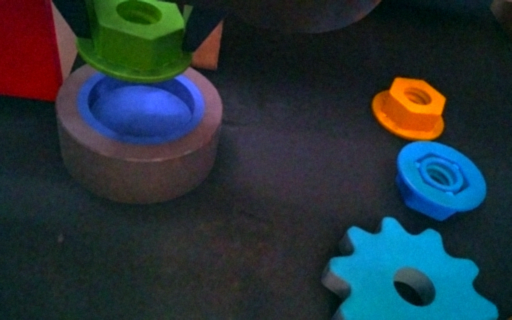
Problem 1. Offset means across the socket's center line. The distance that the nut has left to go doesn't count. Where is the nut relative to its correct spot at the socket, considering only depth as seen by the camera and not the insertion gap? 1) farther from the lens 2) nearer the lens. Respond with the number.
2

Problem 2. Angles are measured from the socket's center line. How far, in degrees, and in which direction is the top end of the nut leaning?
4° to the right

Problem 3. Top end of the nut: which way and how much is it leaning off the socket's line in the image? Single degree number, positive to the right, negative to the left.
4°

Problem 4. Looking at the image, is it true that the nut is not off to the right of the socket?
Yes

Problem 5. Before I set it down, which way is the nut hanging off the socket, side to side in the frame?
Left
